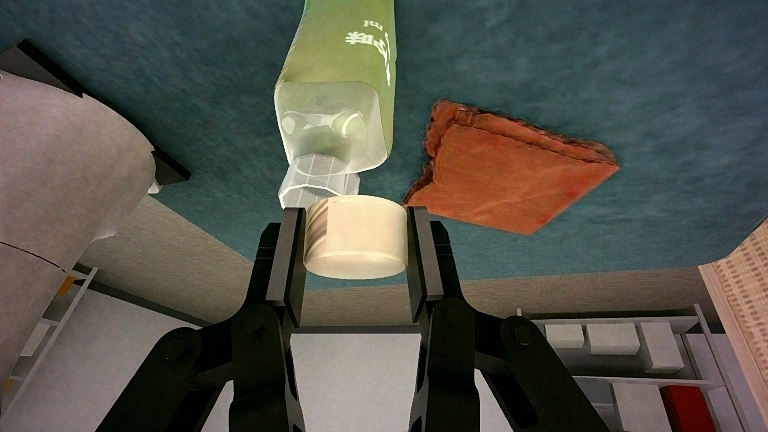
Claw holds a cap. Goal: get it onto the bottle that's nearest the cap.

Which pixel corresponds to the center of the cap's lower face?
(357, 217)
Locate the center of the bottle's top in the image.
(317, 207)
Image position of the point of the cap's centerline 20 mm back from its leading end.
(356, 268)
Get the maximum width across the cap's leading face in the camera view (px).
101 px
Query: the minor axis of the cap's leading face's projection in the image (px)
40 px
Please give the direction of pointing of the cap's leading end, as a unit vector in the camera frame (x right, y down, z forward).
[-0.01, -0.92, 0.40]
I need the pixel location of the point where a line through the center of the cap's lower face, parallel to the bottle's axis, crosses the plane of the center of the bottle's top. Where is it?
(360, 196)
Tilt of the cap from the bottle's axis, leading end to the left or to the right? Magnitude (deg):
left, 8°
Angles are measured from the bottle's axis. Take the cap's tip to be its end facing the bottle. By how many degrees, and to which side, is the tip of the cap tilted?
8° to the left
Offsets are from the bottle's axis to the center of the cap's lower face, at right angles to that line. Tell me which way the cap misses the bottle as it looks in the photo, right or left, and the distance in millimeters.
Right, 16.4 millimeters
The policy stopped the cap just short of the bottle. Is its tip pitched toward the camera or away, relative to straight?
Its tip is pitched toward the camera.
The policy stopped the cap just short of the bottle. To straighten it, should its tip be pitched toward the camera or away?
Its tip should be pitched away from the camera.
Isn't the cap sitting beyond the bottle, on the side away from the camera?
No
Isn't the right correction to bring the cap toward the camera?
No
